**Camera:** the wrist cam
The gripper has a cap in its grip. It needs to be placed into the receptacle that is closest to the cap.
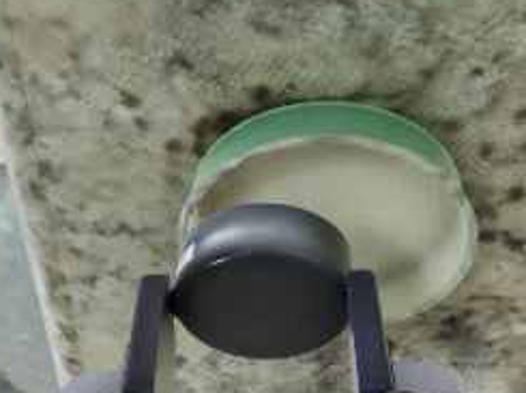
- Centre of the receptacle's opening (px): (327, 247)
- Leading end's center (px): (266, 260)
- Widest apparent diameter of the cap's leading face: 174 px
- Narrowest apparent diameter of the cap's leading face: 110 px
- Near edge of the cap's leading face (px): (265, 201)
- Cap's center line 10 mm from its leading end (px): (265, 296)
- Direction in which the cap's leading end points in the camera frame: [0.01, -0.63, 0.78]
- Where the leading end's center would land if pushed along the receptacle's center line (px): (268, 220)
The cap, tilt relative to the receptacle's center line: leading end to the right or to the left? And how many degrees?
1° left
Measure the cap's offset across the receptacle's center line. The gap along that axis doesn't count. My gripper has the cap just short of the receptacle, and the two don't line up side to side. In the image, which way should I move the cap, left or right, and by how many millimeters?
Right, 15 mm
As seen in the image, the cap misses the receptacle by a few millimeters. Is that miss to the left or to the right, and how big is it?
To the left, 15 mm
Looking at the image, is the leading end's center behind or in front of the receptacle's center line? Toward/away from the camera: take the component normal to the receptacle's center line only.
In front
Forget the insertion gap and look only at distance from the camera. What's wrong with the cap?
Too close to the camera.
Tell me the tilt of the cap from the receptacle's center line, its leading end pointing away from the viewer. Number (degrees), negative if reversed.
0
